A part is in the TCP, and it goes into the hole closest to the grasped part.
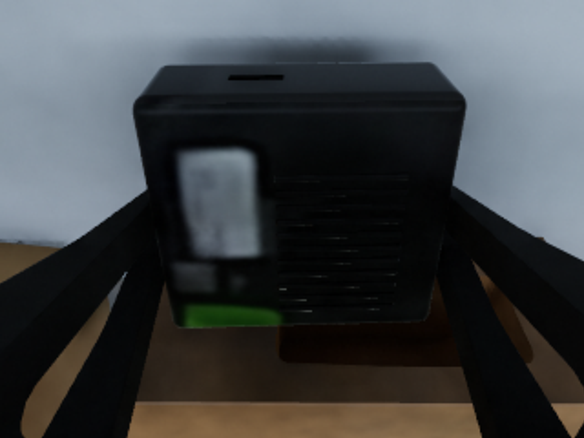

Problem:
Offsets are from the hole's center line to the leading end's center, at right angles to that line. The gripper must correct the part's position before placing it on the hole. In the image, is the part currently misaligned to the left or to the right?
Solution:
To the left
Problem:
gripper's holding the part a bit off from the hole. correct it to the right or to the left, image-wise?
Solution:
to the right
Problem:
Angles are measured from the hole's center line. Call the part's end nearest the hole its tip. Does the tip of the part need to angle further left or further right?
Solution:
Further left
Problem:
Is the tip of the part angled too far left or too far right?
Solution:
Too far right
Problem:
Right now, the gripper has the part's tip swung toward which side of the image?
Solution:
Right
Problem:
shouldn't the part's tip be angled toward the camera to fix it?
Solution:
no
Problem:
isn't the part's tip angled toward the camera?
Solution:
yes
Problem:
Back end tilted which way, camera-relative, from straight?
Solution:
Away from the camera.
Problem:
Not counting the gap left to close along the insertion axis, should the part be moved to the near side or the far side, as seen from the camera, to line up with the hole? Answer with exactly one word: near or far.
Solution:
far
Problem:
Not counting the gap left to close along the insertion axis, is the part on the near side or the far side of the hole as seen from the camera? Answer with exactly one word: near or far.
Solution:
near
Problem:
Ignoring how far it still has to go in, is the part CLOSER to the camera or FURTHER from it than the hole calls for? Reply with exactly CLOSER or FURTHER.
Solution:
CLOSER
